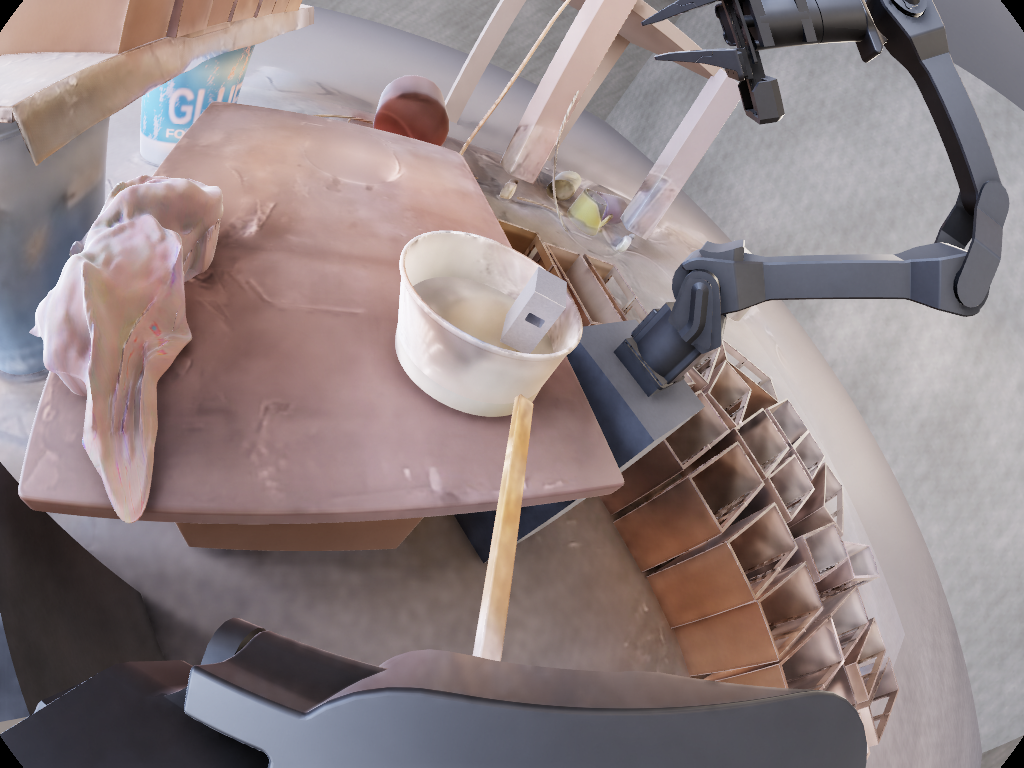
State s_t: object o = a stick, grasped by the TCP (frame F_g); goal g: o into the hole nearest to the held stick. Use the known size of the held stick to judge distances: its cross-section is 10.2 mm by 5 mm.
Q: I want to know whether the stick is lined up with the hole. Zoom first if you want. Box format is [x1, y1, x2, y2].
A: [450, 270, 660, 480]
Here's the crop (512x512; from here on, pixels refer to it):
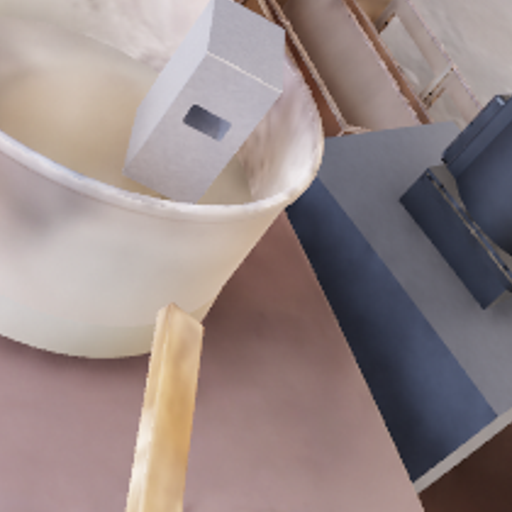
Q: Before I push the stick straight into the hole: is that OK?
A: No. Turn the stick 14° counterclockwise, as seen from its rear end. Then push it straight in.
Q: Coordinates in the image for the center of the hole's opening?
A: (206, 122)
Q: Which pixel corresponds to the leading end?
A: (181, 318)
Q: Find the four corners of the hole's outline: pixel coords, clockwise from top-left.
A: (193, 103), (233, 124), (219, 142), (180, 121)
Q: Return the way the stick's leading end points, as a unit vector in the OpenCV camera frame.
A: [0.12, -0.67, 0.73]
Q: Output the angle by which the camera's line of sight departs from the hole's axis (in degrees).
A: 35
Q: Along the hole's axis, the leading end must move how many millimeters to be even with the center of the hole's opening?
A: 74.9 mm
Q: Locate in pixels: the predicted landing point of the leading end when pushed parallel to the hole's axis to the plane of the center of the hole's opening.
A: (208, 123)
